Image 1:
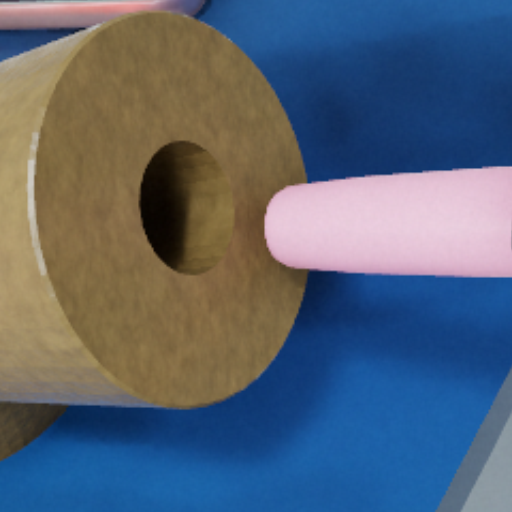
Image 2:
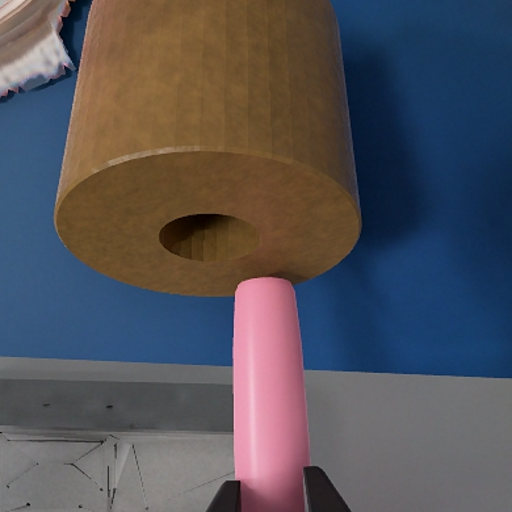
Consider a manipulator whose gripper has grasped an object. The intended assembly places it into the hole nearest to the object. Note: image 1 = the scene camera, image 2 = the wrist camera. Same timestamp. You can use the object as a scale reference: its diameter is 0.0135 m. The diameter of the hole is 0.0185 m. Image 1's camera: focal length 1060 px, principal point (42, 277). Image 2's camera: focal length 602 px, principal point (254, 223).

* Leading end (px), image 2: (264, 285)
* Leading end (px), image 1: (285, 226)

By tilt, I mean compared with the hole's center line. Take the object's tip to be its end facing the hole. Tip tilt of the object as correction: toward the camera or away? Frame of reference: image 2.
As correction, the tip should be tilted 8° away from the camera.

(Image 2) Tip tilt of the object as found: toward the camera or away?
As found, the tip is tilted 8° toward the camera.
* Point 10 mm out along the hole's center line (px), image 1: (244, 198)
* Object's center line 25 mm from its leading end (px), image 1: (455, 223)
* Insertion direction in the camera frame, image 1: [-0.62, 0.07, 0.78]

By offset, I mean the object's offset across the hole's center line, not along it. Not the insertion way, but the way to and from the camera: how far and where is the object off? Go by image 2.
12.4 mm too far from the camera

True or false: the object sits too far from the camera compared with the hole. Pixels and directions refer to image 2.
True

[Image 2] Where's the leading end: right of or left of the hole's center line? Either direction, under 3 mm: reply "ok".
Right

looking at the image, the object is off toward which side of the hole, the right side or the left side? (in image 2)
the right side
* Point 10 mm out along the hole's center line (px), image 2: (208, 290)
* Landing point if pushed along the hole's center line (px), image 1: (265, 229)

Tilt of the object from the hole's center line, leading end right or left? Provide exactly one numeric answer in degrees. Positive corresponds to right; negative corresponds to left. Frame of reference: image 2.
-1

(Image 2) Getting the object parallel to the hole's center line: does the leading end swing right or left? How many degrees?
Right, 1°
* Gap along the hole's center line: 3.7 mm
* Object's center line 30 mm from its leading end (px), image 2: (271, 446)
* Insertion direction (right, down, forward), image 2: [-0.01, -0.87, 0.49]
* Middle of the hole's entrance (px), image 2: (210, 239)
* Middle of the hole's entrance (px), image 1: (188, 207)
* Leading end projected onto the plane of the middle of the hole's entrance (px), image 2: (264, 268)
